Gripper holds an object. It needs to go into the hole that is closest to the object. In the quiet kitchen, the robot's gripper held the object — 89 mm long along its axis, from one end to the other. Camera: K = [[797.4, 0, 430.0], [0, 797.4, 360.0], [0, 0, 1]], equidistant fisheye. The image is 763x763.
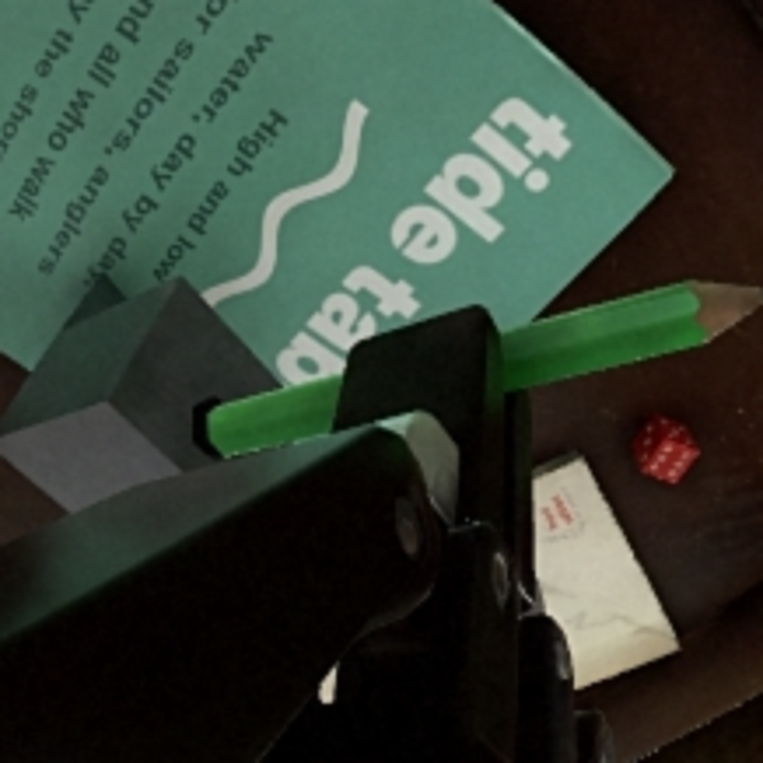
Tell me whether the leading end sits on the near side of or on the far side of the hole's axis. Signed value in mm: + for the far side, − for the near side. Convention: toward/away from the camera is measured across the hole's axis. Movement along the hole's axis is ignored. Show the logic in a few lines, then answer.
Leading end at (222, 431), hole at (214, 428)
Gap along the axis ≈ 13.2 mm
Pushed straight in, it lands at (173, 443)
Its miss has a component of 43.9 px to the near side
Scale that way ≈ 4.03 px/mm
Offset = 43.9 / 4.03 = 10.9 mm
Final answer: -10.9
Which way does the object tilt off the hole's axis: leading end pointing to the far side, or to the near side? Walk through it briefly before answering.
If it were straight, the object would be seen about 44° from end-on
It's seen about 53° from end-on
Its tail end leans 53 - 44 = 9° to the far side, so its leading end points to the near side
Final answer: Near side
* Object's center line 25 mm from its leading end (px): (350, 399)
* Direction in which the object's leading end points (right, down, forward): [-0.90, 0.23, 0.36]
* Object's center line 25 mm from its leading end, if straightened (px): (336, 402)
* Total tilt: 9°
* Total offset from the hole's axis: 10.9 mm
